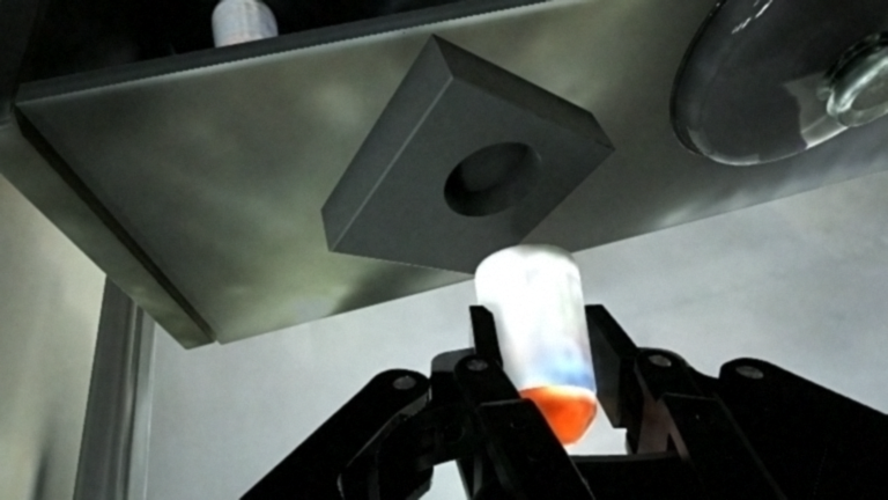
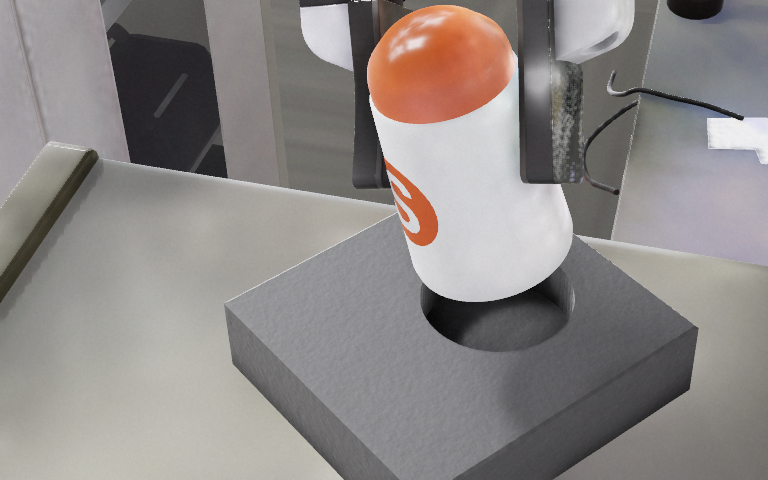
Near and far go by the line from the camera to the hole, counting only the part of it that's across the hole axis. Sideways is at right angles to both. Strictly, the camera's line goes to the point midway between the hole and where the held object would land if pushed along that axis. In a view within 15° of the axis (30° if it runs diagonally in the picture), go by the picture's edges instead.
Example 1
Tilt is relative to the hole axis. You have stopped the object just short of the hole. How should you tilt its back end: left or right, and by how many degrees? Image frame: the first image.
Right, 13°
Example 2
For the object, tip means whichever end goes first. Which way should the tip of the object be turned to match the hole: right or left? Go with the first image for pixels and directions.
Left
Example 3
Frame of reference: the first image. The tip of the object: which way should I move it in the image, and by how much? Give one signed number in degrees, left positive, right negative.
13°
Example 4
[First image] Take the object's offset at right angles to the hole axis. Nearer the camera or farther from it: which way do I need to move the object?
Nearer the camera.
